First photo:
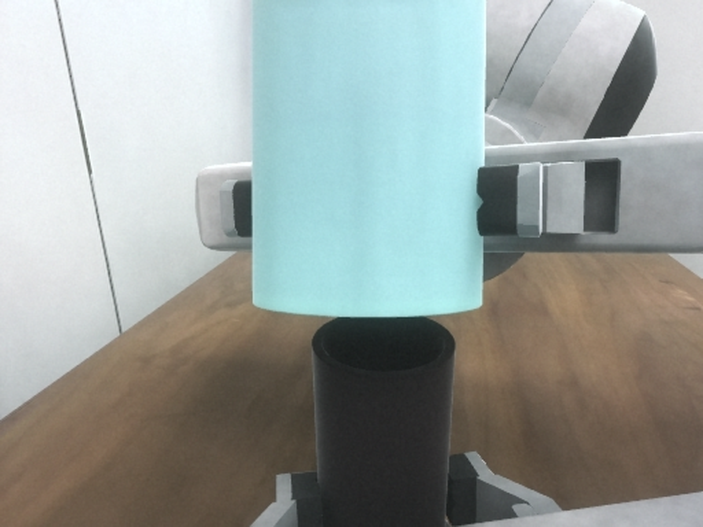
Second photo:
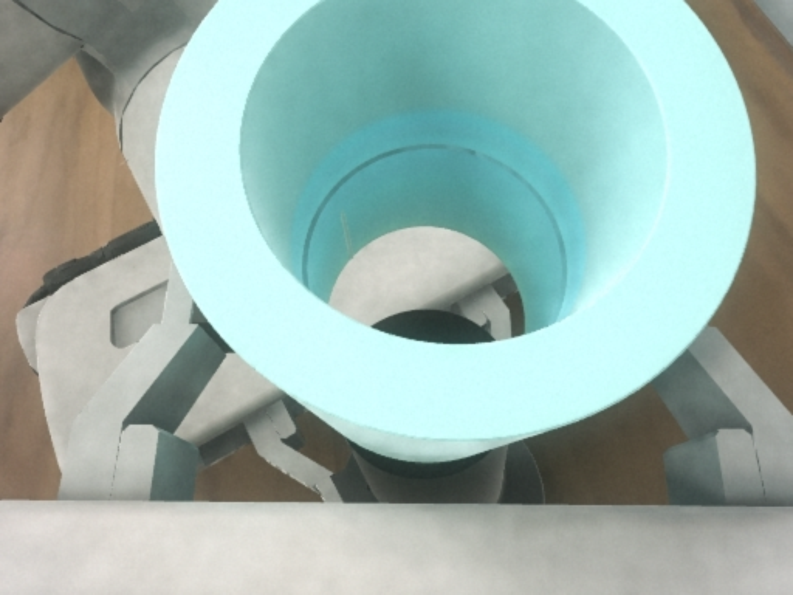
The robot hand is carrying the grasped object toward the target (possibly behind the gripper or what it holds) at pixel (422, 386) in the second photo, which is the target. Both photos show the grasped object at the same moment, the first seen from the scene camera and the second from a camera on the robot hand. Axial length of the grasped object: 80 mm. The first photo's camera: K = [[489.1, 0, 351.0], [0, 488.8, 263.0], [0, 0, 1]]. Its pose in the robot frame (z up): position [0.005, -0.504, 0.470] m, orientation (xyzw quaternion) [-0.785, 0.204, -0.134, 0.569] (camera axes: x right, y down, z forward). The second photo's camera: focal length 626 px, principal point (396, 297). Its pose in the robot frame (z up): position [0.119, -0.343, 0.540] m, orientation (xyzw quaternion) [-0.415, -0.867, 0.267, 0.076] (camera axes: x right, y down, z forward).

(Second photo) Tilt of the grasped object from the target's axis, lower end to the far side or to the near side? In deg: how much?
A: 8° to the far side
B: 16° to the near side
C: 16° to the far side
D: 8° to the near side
C

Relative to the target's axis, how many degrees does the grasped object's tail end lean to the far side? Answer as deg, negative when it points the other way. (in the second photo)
-16

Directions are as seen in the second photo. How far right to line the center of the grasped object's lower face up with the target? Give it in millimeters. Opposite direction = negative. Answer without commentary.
-2.5

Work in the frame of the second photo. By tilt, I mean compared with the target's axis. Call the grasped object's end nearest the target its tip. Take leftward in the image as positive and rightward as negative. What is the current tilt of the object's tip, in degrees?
3°

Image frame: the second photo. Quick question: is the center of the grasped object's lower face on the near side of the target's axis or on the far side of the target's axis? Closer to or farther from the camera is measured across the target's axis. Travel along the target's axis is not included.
far side

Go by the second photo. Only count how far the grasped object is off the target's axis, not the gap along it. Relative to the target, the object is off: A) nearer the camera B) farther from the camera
B
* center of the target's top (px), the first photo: (383, 338)
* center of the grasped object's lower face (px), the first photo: (366, 301)
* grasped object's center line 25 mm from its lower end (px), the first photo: (366, 212)
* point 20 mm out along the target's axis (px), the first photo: (382, 277)
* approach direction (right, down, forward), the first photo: [0.02, 0.95, 0.32]
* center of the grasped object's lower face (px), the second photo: (425, 318)
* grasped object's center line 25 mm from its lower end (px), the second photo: (430, 286)
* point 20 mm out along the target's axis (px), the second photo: (417, 349)
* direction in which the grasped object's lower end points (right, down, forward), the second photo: [0.01, 0.28, 0.96]
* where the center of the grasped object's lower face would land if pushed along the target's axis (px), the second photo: (428, 350)
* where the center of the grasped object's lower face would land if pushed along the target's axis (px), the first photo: (367, 351)
